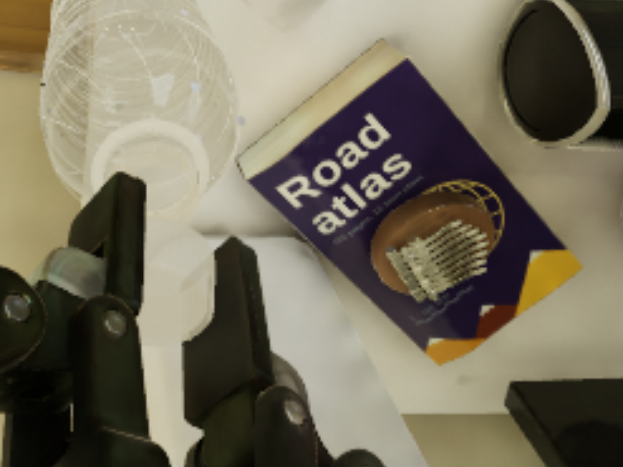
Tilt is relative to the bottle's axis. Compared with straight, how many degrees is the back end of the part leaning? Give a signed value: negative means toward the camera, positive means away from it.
+11°

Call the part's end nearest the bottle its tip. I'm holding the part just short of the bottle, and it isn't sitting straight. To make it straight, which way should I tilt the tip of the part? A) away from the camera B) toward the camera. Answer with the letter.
A

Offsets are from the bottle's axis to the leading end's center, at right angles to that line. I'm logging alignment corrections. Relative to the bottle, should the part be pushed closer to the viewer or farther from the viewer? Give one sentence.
It should be pushed closer to the viewer.

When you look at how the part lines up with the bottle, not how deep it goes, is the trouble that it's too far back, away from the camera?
Yes

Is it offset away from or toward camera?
Away

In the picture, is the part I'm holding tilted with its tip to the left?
No

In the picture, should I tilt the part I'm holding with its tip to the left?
Yes

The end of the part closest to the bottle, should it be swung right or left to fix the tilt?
It should be swung left.

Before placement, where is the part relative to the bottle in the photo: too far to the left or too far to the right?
It's too far to the left.

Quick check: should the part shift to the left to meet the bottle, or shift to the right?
It should shift to the right.
